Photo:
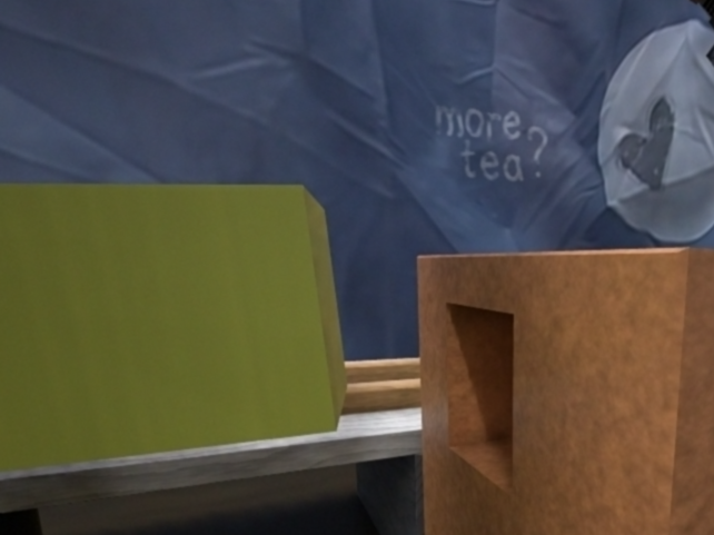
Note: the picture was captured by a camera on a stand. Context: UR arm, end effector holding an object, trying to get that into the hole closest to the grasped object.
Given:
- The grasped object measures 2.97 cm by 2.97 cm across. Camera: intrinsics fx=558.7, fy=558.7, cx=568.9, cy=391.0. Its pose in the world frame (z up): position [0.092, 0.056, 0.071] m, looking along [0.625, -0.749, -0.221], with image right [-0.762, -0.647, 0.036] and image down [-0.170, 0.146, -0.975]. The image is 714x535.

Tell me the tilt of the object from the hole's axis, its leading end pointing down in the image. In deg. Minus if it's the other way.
-2
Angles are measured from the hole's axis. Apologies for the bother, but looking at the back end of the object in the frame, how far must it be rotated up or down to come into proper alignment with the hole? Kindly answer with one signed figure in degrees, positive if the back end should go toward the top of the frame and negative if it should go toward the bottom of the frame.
+2°
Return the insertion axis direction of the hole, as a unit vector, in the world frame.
[-0.31, -0.95, 0.00]
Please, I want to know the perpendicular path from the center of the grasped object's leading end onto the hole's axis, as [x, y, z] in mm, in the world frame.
[7.9, -2.5, -16.7]
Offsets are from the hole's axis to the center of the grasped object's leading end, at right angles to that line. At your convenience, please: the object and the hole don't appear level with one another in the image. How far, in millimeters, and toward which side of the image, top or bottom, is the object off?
Toward the top, 15.1 mm
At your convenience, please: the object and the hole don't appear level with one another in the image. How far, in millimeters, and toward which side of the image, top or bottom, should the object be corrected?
Toward the bottom, 15.1 mm
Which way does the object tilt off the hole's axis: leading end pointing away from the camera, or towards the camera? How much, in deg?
14° towards
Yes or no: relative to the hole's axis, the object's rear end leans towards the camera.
No
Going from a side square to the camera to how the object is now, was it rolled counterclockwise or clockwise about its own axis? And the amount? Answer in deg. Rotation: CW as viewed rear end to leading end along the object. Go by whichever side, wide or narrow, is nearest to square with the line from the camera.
3° clockwise
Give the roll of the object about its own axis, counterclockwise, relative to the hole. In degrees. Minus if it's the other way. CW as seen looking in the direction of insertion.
1
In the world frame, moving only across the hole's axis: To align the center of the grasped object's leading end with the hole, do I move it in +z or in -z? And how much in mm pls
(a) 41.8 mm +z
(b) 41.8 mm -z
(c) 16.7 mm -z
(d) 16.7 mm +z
c
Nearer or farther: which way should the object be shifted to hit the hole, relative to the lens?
Farther
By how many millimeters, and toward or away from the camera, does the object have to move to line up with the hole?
11.0 mm away from the camera.
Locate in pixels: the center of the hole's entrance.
(476, 390)
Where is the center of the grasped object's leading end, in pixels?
(329, 306)
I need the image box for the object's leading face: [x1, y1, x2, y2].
[302, 184, 347, 431]
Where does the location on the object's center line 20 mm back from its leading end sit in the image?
(170, 315)
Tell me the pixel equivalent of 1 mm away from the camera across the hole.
2.0
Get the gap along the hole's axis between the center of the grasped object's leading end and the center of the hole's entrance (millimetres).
26.3
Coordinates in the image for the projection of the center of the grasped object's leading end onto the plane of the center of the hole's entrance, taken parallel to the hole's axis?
(495, 305)
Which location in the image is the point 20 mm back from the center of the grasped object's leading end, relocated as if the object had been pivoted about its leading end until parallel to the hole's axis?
(161, 307)
